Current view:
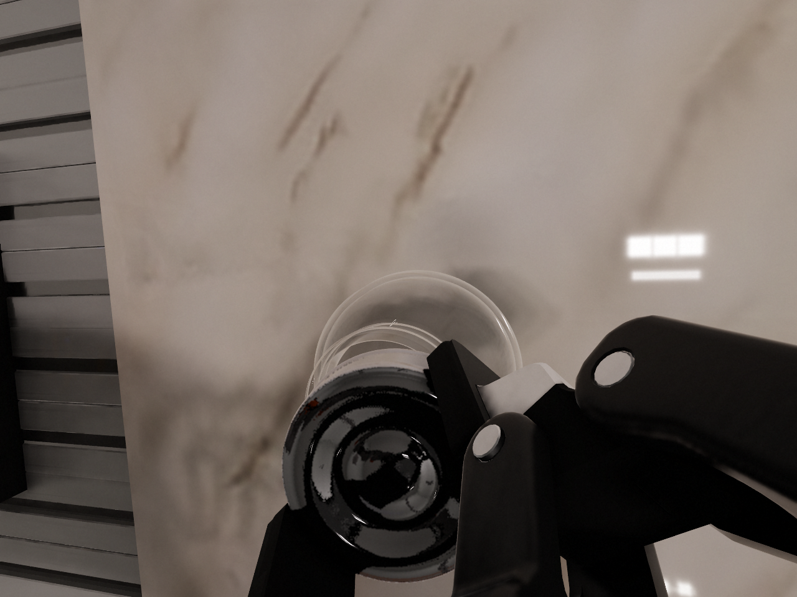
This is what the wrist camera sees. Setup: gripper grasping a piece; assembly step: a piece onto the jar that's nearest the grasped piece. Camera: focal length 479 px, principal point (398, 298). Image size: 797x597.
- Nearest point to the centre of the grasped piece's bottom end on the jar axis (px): (364, 434)
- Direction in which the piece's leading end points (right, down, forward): [0.14, -0.11, 0.98]
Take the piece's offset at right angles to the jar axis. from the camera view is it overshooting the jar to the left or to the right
to the right
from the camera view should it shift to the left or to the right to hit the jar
to the left
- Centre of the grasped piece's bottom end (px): (398, 451)
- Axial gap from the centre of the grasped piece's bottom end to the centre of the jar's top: 13.9 mm
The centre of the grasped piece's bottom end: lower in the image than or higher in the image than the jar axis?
Lower
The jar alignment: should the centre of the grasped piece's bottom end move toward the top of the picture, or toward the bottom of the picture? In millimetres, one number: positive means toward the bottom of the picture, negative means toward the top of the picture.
-3.5
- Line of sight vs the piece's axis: 25 degrees
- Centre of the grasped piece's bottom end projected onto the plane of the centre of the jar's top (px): (411, 431)
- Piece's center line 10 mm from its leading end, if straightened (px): (387, 469)
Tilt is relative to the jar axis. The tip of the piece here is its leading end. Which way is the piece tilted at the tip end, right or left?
Left
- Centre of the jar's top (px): (380, 416)
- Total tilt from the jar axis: 6 degrees
